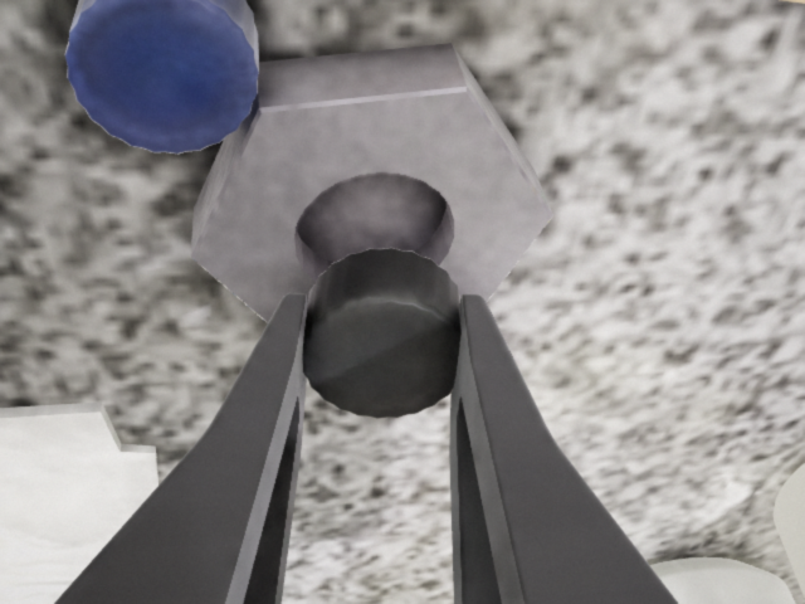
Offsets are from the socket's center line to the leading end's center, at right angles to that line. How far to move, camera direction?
4.7 mm toward the camera.

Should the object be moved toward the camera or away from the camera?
toward the camera

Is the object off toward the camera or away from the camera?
away from the camera

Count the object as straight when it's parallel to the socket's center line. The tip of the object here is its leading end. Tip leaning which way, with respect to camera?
Away from the camera.

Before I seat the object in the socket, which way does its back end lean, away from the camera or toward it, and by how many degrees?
Toward the camera, by 7 degrees.

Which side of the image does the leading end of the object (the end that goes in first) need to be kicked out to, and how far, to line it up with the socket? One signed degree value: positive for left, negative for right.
7°

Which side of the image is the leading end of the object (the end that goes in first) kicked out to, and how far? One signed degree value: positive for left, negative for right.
-7°

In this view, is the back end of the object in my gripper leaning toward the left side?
Yes
